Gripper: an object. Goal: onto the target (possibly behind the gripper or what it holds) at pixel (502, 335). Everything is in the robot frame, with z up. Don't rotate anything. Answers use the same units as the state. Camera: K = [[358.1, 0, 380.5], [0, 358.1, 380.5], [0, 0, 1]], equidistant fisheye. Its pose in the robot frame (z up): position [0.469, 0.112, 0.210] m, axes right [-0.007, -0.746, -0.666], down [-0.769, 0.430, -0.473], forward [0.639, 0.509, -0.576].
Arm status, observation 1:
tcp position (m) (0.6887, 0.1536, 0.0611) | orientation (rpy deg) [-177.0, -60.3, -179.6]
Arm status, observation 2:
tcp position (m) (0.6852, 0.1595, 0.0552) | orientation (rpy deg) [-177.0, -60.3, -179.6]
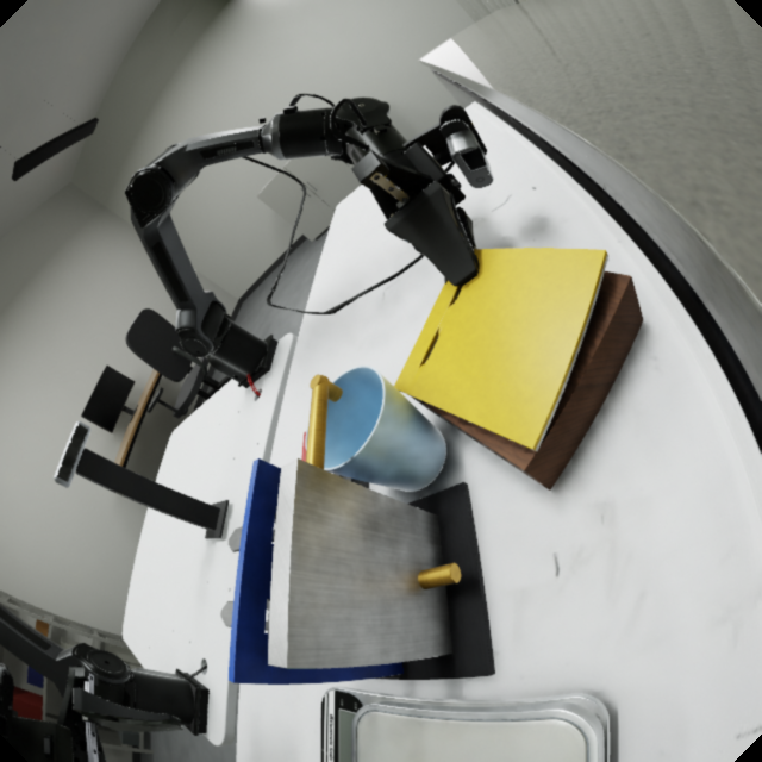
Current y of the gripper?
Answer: 0.1595 m

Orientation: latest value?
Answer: [-177.0, -60.3, -179.6]

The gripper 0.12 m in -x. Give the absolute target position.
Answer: (0.5652, 0.1595, 0.0552)

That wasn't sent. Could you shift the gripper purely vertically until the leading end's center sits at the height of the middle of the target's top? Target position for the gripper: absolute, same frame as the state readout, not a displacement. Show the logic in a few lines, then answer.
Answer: Now at (0.6852, 0.1595, 0.0552)
Move by (0.0000, 0.0000, -0.0089)
x: 0.6852 + 0.0000 = 0.6852
y: 0.1595 + 0.0000 = 0.1595
z: 0.0552 - 0.0089 = 0.0463
Answer: (0.6852, 0.1595, 0.0463)
